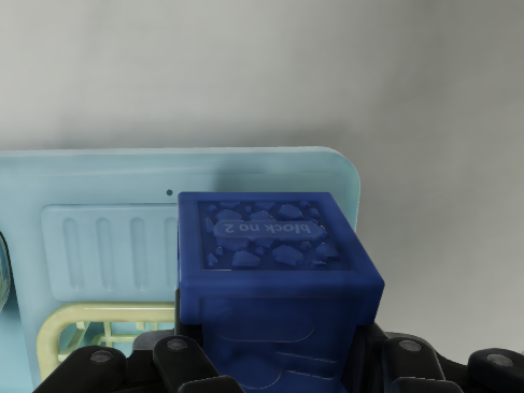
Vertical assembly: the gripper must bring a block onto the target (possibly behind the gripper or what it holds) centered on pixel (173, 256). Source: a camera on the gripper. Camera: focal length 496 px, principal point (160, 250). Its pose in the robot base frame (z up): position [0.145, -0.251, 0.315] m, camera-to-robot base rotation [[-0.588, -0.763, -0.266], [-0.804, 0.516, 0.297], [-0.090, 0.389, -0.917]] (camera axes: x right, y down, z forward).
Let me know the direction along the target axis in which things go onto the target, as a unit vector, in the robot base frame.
[0.00, 0.00, -1.00]

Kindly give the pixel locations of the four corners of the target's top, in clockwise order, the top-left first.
(37, 205), (313, 201), (305, 304), (51, 303)

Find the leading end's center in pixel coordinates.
(248, 253)

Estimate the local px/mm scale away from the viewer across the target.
1.9

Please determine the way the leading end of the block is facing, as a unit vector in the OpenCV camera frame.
[0.02, -0.55, 0.83]

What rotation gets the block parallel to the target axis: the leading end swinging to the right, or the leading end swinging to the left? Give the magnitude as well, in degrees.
right, 4°

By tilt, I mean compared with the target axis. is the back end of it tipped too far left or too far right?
right

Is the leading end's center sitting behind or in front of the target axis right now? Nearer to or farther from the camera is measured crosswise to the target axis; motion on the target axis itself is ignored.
in front

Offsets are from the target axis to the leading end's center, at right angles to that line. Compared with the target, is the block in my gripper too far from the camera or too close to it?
It's too close to the camera.

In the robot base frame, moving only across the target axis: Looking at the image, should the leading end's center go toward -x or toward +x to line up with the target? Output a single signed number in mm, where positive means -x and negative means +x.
-2.5

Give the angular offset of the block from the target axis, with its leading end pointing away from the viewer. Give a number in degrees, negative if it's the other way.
-11

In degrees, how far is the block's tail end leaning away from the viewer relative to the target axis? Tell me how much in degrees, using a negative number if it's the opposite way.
11

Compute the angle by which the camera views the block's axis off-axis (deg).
35°

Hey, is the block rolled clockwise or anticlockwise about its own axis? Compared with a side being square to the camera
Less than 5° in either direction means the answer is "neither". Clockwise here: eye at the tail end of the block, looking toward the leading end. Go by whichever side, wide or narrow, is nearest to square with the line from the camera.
clockwise

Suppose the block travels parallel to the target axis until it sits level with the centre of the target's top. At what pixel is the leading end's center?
(241, 219)

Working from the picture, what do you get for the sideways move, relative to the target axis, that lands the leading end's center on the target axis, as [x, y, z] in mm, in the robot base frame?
[2.5, 36.4, 0.0]

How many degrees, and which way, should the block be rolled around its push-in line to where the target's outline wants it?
3° counterclockwise.

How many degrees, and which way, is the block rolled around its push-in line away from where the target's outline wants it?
3° clockwise.

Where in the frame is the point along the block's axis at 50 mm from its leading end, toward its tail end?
(270, 346)

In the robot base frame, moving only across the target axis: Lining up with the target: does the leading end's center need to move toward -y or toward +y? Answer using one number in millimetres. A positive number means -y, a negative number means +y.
-36.4

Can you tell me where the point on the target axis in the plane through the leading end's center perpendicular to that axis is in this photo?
(166, 294)
